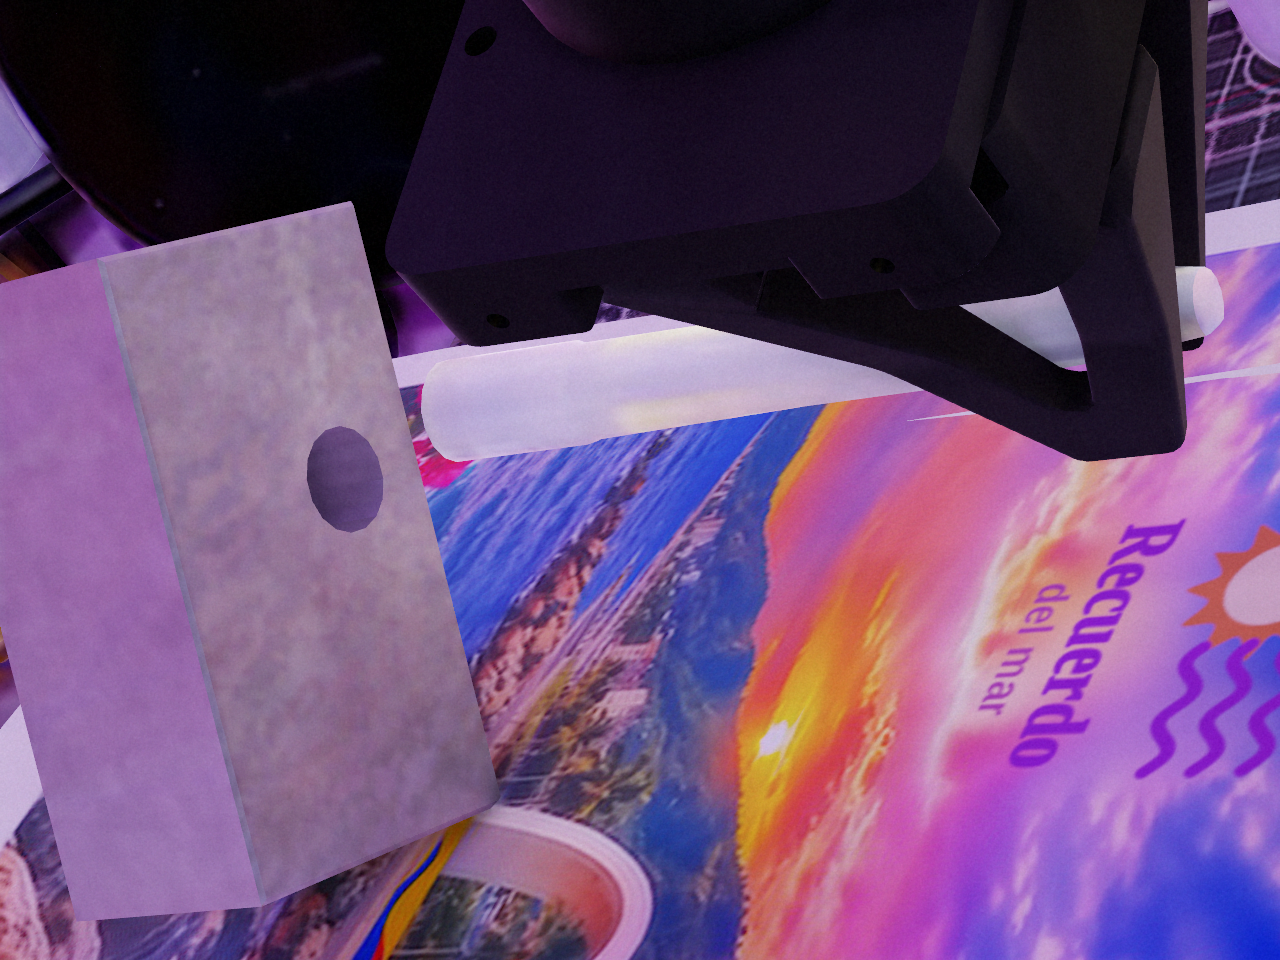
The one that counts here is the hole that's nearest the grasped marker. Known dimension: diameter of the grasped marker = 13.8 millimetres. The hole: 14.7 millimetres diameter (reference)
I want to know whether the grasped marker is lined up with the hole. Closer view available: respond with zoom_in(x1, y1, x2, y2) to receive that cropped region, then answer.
zoom_in(70, 170, 690, 790)
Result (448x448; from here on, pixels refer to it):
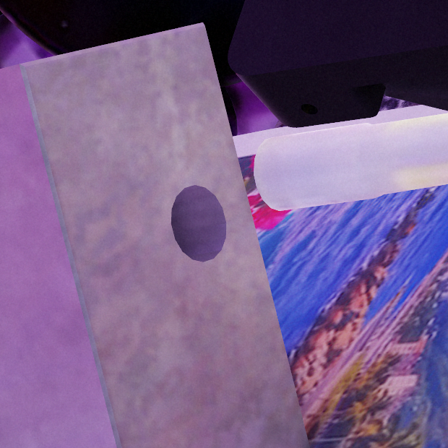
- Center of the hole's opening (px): (199, 223)
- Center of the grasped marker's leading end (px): (271, 174)
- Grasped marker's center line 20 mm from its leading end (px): (358, 161)
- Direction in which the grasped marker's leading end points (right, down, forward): [-0.83, 0.11, 0.55]
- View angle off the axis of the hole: 45°
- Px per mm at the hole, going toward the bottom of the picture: 5.2
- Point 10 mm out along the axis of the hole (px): (235, 216)
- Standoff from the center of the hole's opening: 22.4 mm
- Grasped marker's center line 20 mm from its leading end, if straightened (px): (349, 159)
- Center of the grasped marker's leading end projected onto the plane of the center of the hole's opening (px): (187, 191)
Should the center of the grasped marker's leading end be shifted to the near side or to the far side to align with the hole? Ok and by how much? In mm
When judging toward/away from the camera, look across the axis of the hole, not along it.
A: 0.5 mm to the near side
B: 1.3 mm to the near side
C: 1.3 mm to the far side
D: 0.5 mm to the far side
C
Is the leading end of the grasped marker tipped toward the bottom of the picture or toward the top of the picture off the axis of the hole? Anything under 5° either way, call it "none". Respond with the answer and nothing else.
none
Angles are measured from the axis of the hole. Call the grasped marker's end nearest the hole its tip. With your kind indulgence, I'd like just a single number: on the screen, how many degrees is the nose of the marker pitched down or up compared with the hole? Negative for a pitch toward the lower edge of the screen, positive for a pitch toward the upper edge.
+2°
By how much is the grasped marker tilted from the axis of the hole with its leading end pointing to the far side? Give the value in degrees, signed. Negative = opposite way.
-7
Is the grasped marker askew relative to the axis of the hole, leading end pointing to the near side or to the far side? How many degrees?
7° to the near side
